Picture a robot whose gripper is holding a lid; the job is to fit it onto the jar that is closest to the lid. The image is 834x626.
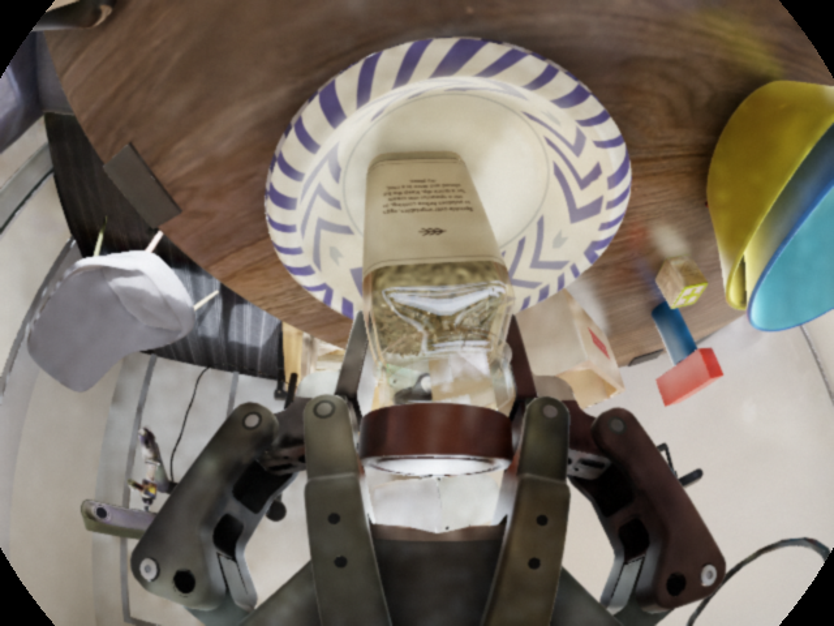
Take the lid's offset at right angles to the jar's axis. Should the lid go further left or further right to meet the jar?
right
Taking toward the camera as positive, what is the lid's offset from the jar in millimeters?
-6 mm
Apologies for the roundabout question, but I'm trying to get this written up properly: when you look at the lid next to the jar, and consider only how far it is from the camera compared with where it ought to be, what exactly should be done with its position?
Move it closer to the camera
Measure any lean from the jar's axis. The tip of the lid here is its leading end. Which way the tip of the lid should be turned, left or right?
It should be turned to the left.
